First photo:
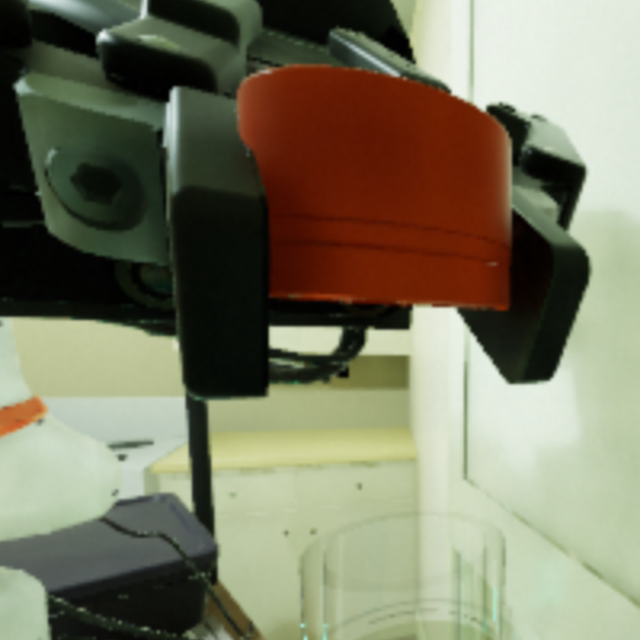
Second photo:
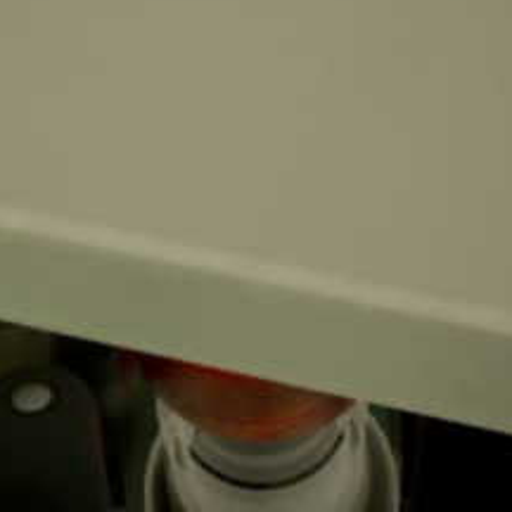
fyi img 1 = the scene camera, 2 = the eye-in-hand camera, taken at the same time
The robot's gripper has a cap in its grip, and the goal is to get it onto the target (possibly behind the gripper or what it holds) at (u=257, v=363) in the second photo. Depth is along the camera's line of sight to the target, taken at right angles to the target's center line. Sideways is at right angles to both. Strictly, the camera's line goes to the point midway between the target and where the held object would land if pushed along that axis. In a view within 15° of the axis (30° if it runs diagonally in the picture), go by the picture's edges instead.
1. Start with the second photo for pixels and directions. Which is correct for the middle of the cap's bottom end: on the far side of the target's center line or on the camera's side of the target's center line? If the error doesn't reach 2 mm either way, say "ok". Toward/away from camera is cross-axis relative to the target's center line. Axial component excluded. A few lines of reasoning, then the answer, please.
The second photo: leading end at (258, 314), target at (257, 363)
The first photo: leading end at (389, 303), target at (409, 544)
Let g be the gap along the axis, d the offset away from the second photo's camera, and s the offset to the right in the second photo
s ≈ 0.8 mm
In the second photo it looks 5.8 mm out along the axis: 0.3 g + 0.95 d - 0.01 s = 5.8
In the first photo it looks 31.5 mm out along the axis: 0.92 g - 0.37 d - 0.14 s = 31.5
Solving: g = 32.7 mm, d = -4.2 mm
=> camera's side

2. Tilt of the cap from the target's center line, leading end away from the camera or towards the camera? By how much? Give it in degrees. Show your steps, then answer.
If it were straight, the cap would be seen about 19° from end-on
It's seen about 20° from end-on
Its top leans 20 - 19 = 1° away from the camera, so its leading end points towards the camera
=> towards, 1 deg
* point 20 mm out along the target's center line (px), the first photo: (408, 400)
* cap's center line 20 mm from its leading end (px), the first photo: (387, 144)
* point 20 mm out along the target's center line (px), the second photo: (252, 316)
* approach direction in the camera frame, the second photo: [0.07, 0.46, 0.89]
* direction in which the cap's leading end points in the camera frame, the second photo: [0.06, 0.48, 0.88]
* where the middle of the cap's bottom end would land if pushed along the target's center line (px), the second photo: (266, 391)
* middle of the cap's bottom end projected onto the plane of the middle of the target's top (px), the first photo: (392, 535)
